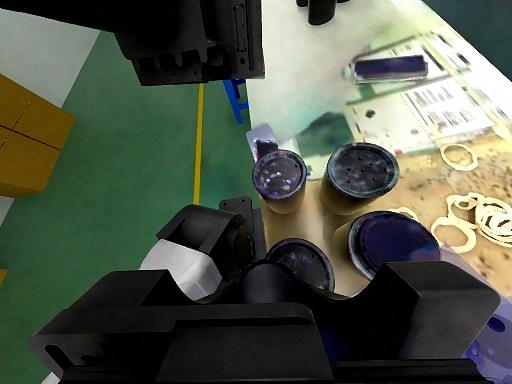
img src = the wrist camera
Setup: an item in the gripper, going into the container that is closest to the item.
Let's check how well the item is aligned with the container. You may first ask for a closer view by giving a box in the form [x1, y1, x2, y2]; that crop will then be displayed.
[150, 170, 360, 380]
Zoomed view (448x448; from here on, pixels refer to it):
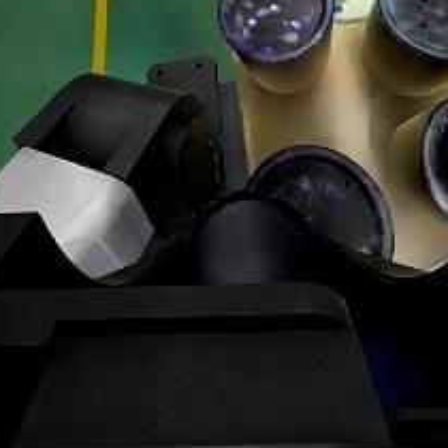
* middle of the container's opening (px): (311, 223)
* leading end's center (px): (251, 259)
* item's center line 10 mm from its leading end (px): (252, 264)
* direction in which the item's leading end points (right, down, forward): [0.04, 0.37, 0.93]
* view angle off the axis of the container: 8 deg
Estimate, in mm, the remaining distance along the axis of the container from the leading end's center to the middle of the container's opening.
Unclear from nearly end-on: about 5 to 24 mm. A look from the side would help.
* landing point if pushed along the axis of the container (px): (255, 253)
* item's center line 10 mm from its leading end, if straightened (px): (247, 265)
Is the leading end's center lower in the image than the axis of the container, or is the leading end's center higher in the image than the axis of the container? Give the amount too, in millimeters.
14.2 mm lower
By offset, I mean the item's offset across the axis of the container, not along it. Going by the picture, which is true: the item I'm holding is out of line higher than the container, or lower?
lower
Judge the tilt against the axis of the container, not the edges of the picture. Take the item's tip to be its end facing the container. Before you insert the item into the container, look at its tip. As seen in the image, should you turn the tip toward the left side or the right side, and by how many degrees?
The right side, 13 degrees
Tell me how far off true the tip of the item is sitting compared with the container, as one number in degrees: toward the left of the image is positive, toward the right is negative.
13°
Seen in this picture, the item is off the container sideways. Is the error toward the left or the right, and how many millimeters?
Toward the left, 27.9 mm
